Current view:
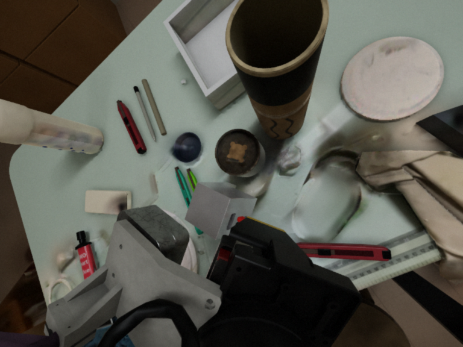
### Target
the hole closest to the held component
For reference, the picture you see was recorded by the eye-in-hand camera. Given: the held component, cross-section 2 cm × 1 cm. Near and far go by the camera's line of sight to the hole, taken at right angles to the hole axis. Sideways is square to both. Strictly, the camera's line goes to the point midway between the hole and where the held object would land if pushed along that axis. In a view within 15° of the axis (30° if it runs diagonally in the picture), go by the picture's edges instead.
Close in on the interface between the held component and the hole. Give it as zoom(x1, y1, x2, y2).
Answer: zoom(190, 150, 290, 250)
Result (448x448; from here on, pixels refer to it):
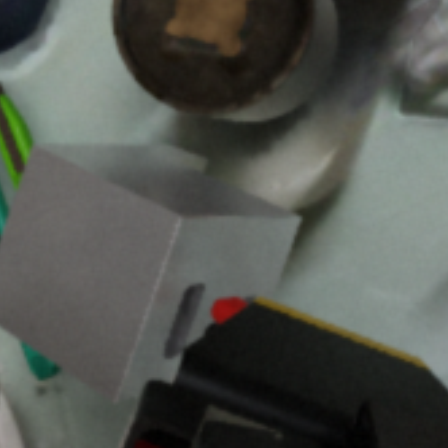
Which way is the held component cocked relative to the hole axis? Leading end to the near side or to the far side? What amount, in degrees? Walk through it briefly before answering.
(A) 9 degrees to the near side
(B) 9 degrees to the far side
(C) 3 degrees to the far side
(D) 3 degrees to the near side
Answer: Leading end at (212, 326)
10 mm back along its center line: (238, 351)
If it were straight, that would be at (245, 345)
The difference has a component of 2.4 px to the near side
At about 1.46 px/mm, that's 2.4 / 1.46 = 1.6 mm
Its back end leans asin(1.6 / 10) = 9° that way, so its leading end points to the far side
=> B
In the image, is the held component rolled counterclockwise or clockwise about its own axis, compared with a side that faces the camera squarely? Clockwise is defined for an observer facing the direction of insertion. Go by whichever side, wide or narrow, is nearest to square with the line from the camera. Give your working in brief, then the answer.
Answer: Across its leading end, its midline runs from (198, 358) to (225, 294)
Square to the camera, that would run from (187, 356) to (237, 297)
So it's rolled about 32° counterclockwise
=> counterclockwise
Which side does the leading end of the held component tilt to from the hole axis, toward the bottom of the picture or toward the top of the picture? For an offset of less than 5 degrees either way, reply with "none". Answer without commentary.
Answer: up
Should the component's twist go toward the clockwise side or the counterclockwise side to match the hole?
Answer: clockwise
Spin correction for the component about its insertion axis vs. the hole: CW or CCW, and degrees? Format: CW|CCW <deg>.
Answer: CW 6
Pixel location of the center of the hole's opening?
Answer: (183, 321)
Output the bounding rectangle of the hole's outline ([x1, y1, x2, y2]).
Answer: [163, 283, 204, 359]
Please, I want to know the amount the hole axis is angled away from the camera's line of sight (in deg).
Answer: 65 degrees
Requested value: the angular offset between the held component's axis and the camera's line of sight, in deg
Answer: 58 degrees
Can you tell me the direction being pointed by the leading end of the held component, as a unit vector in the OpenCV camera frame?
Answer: [-0.62, -0.40, 0.67]
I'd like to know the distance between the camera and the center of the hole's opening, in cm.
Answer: 21.3 cm
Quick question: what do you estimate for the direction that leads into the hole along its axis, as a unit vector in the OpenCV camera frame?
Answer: [-0.80, -0.31, 0.51]
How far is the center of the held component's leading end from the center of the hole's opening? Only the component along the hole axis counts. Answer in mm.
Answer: 8.3 mm
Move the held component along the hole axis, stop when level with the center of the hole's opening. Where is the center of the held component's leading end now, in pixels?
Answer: (185, 312)
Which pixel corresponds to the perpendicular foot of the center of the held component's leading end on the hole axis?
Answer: (210, 336)
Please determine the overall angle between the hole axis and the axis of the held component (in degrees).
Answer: 15 degrees
